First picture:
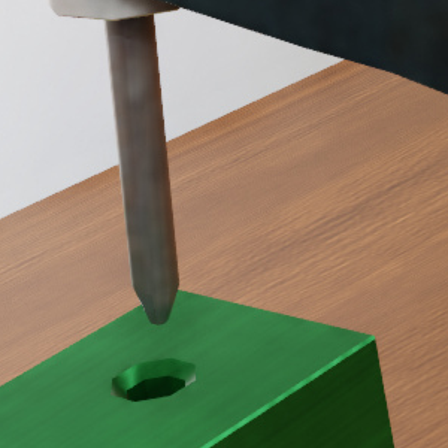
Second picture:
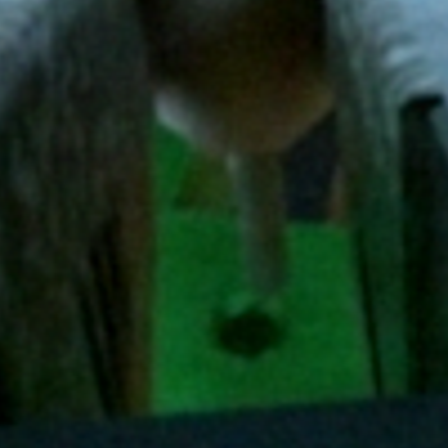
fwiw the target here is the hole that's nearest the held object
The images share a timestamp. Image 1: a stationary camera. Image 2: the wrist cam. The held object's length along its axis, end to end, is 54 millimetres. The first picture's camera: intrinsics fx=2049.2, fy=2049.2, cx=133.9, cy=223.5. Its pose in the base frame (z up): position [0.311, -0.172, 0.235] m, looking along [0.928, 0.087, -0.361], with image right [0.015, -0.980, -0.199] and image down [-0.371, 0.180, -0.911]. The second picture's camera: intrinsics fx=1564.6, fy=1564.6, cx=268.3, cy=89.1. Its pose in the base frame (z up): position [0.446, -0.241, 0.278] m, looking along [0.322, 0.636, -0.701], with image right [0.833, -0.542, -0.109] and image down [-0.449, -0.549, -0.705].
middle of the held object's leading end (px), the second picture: (272, 295)

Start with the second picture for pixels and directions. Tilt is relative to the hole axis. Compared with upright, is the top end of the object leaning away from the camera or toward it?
toward

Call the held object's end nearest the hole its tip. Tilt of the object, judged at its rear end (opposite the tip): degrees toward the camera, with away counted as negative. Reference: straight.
6°
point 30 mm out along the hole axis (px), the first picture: (86, 79)
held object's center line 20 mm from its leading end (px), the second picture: (256, 174)
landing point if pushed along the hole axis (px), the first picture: (168, 365)
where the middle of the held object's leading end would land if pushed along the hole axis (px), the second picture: (277, 323)
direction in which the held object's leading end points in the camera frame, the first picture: [0.09, 0.92, 0.39]
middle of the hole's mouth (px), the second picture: (248, 326)
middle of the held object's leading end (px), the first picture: (159, 322)
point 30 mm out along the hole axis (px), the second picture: (206, 117)
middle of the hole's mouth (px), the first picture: (153, 379)
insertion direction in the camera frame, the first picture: [0.20, 0.91, 0.36]

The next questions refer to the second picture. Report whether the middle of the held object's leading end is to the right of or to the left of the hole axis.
right
